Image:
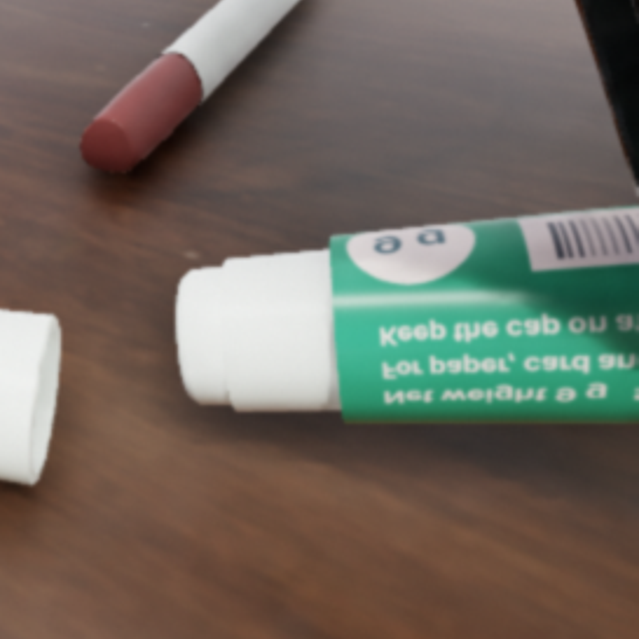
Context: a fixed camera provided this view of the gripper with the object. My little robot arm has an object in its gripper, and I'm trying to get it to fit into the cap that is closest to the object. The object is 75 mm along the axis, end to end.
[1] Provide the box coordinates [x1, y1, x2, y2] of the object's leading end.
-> [174, 270, 201, 404]
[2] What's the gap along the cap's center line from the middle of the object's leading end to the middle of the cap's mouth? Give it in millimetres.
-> 14 mm
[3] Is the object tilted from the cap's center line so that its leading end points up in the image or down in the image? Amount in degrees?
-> Down, 9 deg
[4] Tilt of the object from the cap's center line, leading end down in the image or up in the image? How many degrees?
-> Down, 9 deg
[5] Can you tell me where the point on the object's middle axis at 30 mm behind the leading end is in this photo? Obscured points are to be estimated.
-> (526, 319)
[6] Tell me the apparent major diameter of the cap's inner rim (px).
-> 146 px
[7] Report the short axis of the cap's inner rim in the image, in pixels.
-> 18 px
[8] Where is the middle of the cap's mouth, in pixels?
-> (46, 400)
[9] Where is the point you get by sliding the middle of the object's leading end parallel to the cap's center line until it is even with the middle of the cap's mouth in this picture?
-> (57, 322)
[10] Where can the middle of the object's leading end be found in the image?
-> (189, 337)
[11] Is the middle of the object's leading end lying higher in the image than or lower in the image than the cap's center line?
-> Higher
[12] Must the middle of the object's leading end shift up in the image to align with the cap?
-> No
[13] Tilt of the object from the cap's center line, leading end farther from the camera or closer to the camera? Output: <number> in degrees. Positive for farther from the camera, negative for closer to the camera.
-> 12
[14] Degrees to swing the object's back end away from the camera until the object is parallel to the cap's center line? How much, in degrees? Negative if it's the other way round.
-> 12
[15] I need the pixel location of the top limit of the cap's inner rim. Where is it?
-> (55, 327)
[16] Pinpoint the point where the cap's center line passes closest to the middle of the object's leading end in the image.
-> (179, 419)
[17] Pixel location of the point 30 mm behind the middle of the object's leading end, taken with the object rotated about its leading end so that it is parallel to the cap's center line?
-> (506, 373)
